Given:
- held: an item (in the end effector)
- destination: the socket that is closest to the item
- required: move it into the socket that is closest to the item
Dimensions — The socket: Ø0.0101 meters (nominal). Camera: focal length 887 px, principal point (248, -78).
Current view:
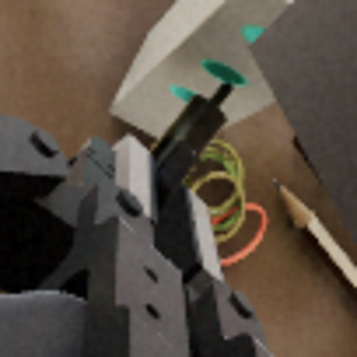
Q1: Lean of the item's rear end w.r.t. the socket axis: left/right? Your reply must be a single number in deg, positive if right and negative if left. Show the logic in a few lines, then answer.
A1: Leading end at (230, 82)
20 mm back along its center line: (174, 154)
If it were straight, that would be at (193, 165)
The difference has a component of 21.6 px left
At about 4.68 px/mm, that's 21.6 / 4.68 = 4.6 mm
Its rear end leans asin(4.6 / 20) = 13° that way, so its leading end points right
Answer: -13
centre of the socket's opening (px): (223, 73)
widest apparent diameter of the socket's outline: 45 px
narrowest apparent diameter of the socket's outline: 14 px
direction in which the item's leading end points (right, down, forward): [0.59, -0.69, 0.42]
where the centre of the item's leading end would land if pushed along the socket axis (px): (234, 75)
